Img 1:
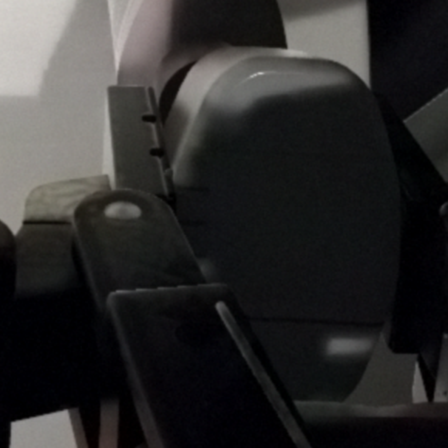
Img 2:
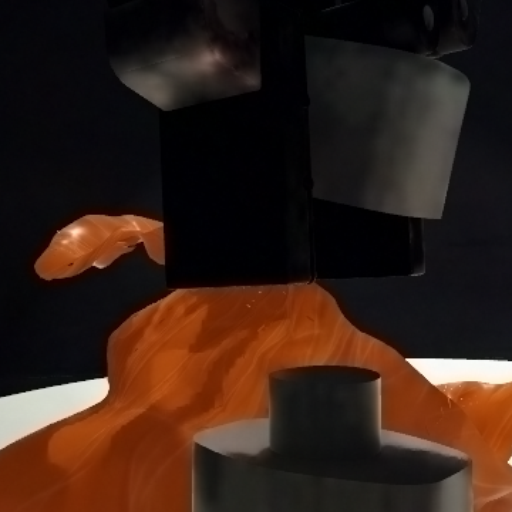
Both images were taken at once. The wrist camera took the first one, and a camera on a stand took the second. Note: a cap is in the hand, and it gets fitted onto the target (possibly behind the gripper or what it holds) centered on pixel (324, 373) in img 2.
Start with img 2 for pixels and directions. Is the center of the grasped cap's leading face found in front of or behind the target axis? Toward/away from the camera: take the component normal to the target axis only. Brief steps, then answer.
Img 2: leading end at x=298, y=189, target at x=324, y=373
Img 1: leading end at x=254, y=203, target at x=211, y=108
Let g be the gap along the axis, d the offset away from img 2's camera, and s the offset to the right in img 2
s ≈ -4.3 mm
In img 2 it looks 28.9 mm out along the axis: 0.99 g + 0.15 d = 28.9
In img 1 it looks 1.7 mm across the axis (right is positive): -0.98 d - 0.2 s = 1.7
Solving: g = 29.3 mm, d = -0.9 mm
Answer: In front

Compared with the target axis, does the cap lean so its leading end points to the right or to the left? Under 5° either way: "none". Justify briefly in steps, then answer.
Leading end at x=298, y=189
20 mm back along its center line: x=322, y=62
If it were straight, that would be at x=298, y=64
The difference has a component of 24.1 px to the right
At about 6.35 px/mm, that's 24.1 / 6.35 = 3.8 mm
Its tail end leans asin(3.8 / 20) = 11° that way, so its leading end points to the left
Answer: Left

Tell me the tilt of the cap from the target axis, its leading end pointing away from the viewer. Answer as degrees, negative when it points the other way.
8

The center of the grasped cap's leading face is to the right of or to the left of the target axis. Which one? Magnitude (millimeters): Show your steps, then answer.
Leading end at x=298, y=189, target at x=324, y=373
Gap along the axis ≈ 29.4 mm
Pushed straight on, it lands at x=297, y=373
Its miss has a component of 26.8 px to the left
Scale that way ≈ 6.25 px/mm
Offset = 26.8 / 6.25 = 4.3 mm
Answer: 4.3 mm left
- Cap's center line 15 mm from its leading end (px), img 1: x=276, y=228
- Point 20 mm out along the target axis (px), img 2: x=324, y=248
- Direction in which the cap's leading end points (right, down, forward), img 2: [-0.18, 0.97, 0.16]
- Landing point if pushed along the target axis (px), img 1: x=227, y=126

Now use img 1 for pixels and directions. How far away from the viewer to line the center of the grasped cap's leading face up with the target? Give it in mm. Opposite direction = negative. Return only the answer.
-4.1

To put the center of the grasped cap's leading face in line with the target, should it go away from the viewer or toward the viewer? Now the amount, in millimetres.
4.1 mm toward
